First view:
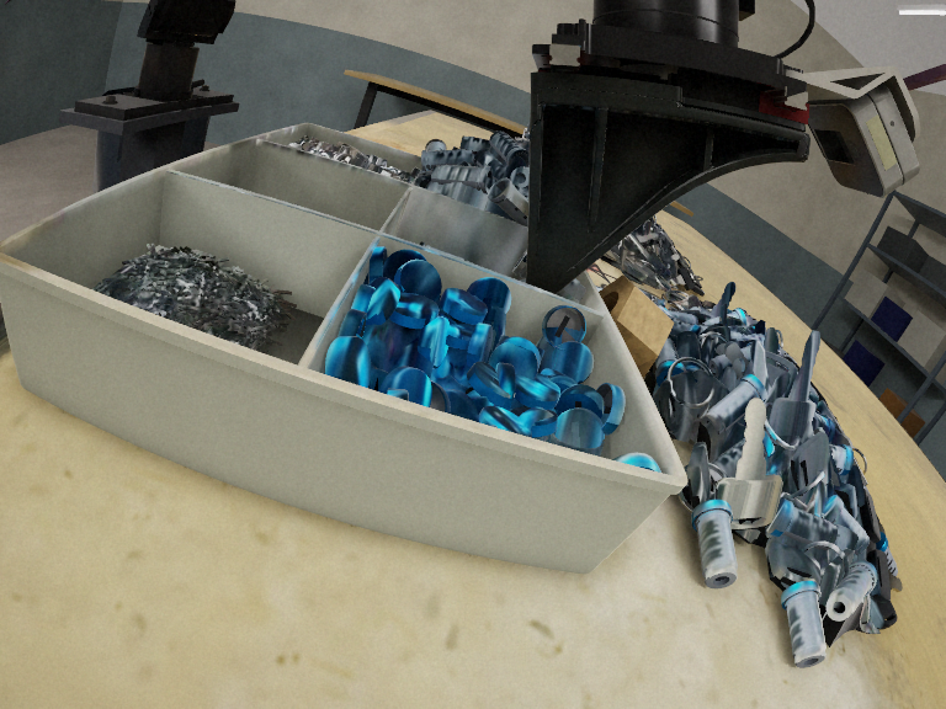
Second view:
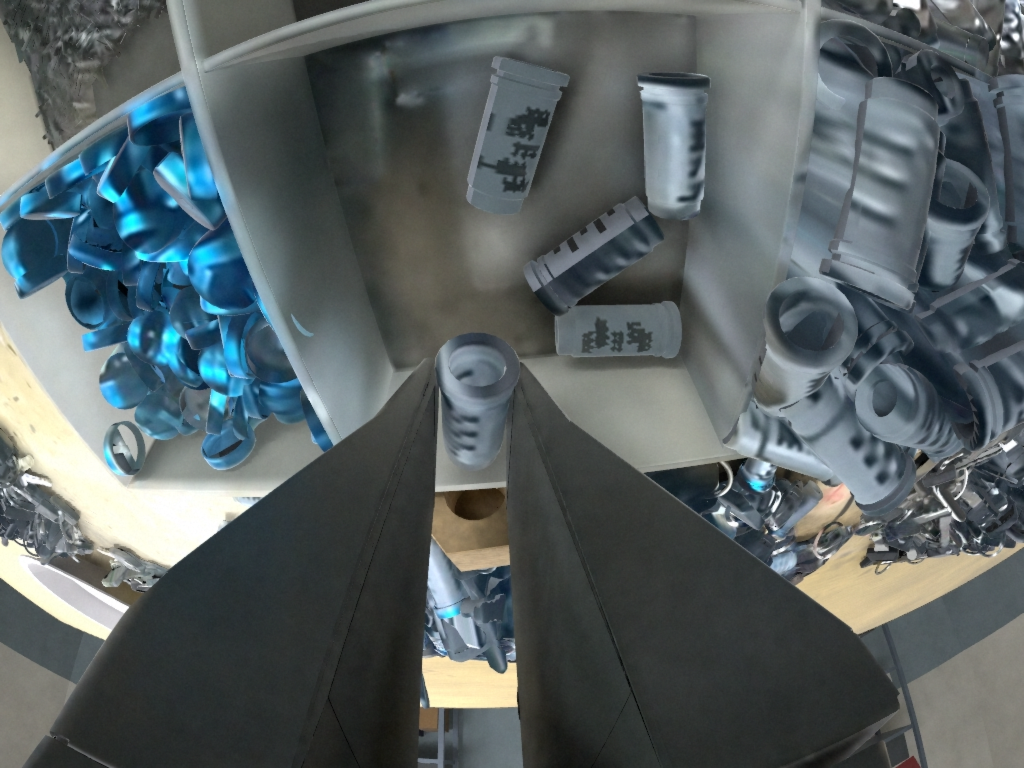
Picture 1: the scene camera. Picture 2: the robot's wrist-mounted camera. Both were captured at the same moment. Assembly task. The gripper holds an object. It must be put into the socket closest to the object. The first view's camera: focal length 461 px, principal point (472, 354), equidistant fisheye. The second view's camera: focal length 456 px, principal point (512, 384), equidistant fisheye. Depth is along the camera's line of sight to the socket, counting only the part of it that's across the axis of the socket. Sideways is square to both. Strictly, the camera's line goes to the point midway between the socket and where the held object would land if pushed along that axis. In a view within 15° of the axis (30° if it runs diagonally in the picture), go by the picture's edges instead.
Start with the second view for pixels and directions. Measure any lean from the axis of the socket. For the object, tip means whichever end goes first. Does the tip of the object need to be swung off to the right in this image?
Yes.
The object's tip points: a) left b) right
a
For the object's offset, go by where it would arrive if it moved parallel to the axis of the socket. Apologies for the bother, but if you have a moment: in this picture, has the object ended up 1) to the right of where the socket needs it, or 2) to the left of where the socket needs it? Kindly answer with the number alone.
1
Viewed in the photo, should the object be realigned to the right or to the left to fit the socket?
Left
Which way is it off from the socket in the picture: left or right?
Right
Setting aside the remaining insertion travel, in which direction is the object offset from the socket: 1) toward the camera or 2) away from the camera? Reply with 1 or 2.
2
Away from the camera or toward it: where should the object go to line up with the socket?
Toward it
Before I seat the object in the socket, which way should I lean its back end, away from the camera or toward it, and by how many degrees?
Toward the camera, by 2 degrees.
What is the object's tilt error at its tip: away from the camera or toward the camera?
The tip is off by 2° toward the camera.
